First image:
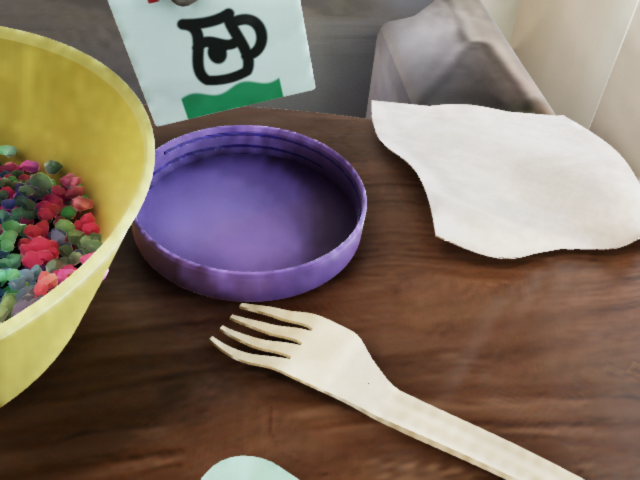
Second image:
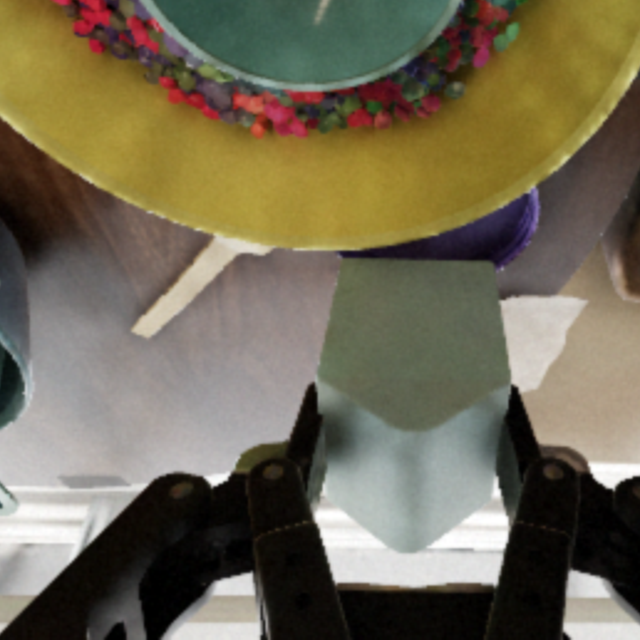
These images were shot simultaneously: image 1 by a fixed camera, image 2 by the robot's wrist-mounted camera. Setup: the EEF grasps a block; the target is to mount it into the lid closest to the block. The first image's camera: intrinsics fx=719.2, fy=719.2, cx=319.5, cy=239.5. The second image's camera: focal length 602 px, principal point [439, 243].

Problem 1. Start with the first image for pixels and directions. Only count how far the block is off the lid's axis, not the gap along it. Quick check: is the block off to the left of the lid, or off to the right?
It's off to the left.
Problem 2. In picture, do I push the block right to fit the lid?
Yes
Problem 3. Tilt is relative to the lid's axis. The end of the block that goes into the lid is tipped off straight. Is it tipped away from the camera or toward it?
away
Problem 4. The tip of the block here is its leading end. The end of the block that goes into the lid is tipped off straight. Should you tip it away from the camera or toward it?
toward
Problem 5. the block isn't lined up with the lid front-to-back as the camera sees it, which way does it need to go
back, away from the camera
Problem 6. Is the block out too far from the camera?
No
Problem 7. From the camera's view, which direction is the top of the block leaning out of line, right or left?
Left
